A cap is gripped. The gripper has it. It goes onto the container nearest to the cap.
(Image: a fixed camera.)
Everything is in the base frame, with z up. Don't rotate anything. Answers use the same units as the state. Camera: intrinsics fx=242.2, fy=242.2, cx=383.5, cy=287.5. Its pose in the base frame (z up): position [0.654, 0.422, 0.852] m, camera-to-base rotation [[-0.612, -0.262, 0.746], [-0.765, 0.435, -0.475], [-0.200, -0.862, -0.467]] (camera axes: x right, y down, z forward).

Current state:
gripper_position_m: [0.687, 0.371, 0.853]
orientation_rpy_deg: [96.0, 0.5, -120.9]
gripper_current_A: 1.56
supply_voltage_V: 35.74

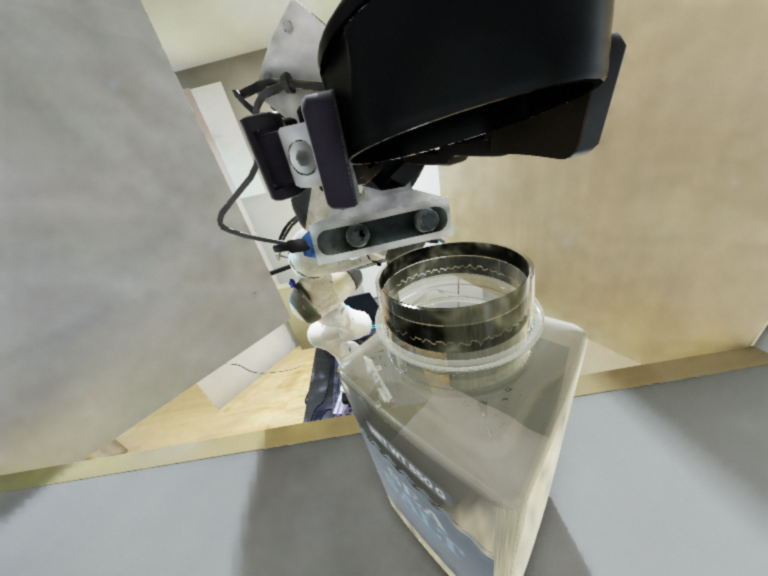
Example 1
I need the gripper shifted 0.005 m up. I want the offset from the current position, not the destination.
[0.000, 0.000, 0.005]
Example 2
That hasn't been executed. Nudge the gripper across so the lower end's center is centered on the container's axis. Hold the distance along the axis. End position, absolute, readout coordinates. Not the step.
[0.692, 0.371, 0.853]
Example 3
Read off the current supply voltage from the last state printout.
35.74 V
